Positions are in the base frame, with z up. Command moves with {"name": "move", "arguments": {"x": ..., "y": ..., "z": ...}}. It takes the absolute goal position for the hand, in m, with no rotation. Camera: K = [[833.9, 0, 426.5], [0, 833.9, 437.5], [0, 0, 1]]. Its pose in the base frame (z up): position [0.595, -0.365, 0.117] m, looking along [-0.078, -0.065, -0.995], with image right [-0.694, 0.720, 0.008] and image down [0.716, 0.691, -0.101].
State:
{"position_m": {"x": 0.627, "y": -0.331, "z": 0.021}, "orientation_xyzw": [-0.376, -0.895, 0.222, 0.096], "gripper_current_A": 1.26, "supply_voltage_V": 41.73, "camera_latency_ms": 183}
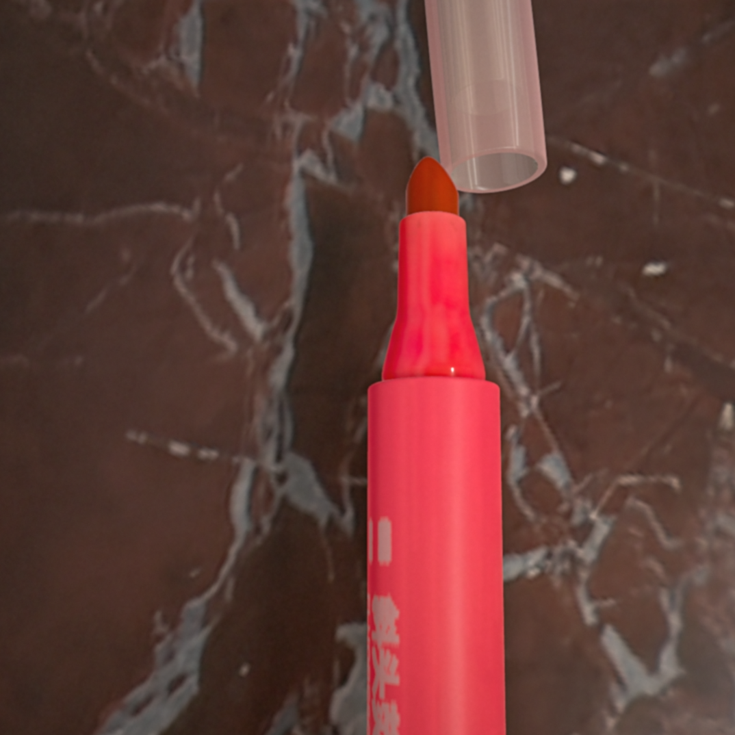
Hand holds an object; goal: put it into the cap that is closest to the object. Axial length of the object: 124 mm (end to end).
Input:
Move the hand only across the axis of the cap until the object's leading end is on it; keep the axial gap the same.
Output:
{"name": "move", "arguments": {"x": 0.620, "y": -0.325, "z": 0.005}}
